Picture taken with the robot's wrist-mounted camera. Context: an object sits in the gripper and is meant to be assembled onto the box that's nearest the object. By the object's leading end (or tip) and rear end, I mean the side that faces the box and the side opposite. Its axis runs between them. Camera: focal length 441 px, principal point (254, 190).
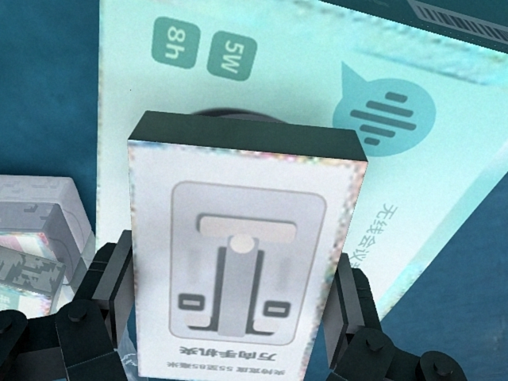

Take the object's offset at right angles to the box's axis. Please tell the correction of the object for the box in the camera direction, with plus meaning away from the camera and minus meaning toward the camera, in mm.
-5.3 mm
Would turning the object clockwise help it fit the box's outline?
Yes.
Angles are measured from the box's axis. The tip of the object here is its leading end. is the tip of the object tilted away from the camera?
yes
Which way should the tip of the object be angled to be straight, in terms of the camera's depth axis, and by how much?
Toward the camera, 11.2°
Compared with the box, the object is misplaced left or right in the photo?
Left
